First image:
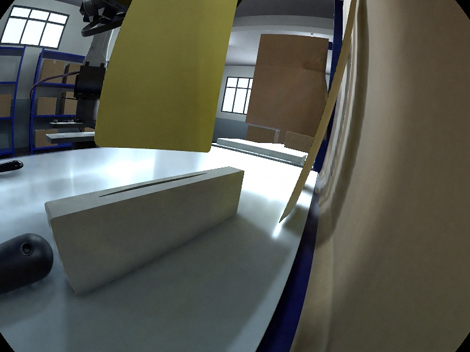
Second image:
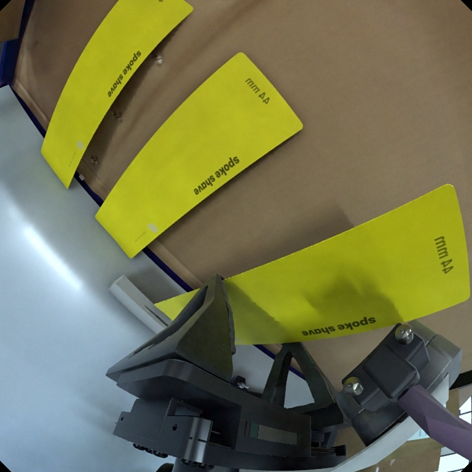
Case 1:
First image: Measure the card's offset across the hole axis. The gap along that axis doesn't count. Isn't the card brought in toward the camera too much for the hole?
Yes

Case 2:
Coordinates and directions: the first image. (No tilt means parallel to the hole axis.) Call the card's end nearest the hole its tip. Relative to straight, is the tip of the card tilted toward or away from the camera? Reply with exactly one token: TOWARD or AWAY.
TOWARD

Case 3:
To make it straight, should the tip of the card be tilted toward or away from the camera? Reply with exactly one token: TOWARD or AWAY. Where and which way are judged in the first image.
AWAY

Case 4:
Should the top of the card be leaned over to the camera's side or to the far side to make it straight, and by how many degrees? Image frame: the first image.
To the camera's side, 6 degrees.
